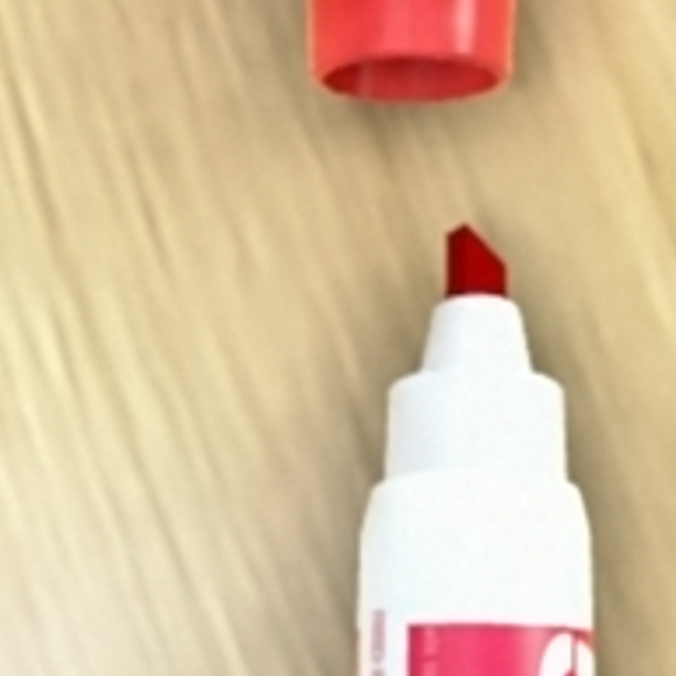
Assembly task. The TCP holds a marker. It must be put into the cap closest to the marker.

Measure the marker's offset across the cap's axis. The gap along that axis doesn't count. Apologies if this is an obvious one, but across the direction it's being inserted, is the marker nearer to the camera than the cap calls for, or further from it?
further
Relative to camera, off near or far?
Far
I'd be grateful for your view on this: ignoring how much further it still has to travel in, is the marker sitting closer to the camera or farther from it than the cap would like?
farther
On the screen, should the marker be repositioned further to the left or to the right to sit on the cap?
It should be repositioned further to the left.
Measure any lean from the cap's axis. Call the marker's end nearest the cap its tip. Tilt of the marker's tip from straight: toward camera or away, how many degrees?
Away, 16°
